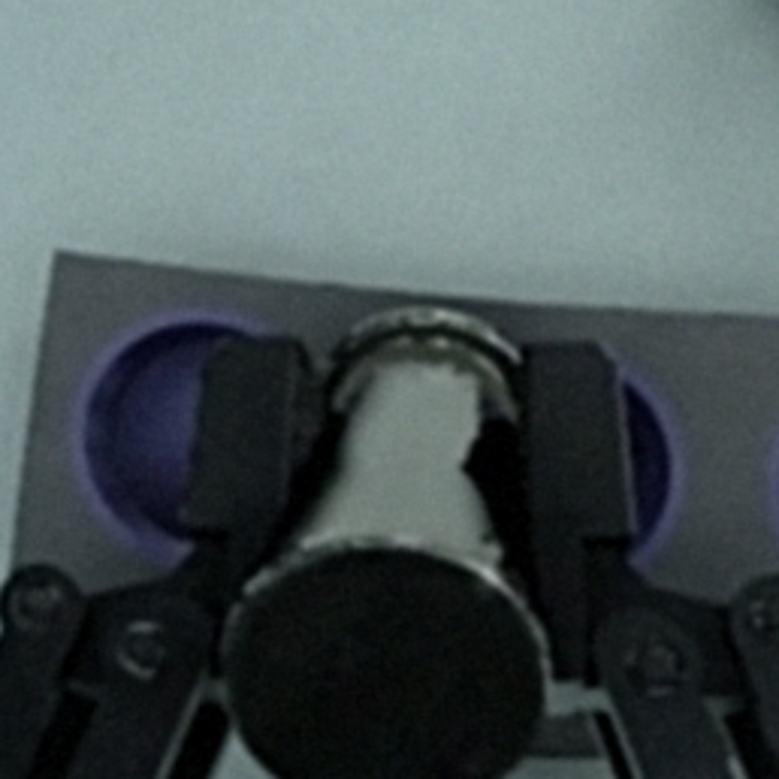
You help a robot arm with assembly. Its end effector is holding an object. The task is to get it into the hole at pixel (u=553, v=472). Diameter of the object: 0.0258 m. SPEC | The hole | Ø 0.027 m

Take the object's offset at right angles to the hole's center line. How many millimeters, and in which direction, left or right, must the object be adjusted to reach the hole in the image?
15 mm, right
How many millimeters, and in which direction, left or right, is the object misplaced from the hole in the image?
15 mm, left
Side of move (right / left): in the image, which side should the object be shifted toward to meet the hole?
Right
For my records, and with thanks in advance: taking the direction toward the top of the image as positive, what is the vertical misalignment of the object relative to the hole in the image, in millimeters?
+6 mm
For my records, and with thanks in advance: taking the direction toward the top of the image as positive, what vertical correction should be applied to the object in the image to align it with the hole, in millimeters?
-6 mm
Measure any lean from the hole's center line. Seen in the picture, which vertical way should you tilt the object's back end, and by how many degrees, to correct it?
Up, 18.2°
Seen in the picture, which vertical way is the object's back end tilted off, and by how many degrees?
Down, 18.2°
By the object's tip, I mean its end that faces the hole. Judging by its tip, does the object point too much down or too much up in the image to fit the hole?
up
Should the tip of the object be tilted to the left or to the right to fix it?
The tip should be tilted to the left.
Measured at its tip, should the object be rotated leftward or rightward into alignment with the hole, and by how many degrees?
Leftward, 3.2°
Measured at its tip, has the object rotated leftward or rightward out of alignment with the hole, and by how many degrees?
Rightward, 3.2°
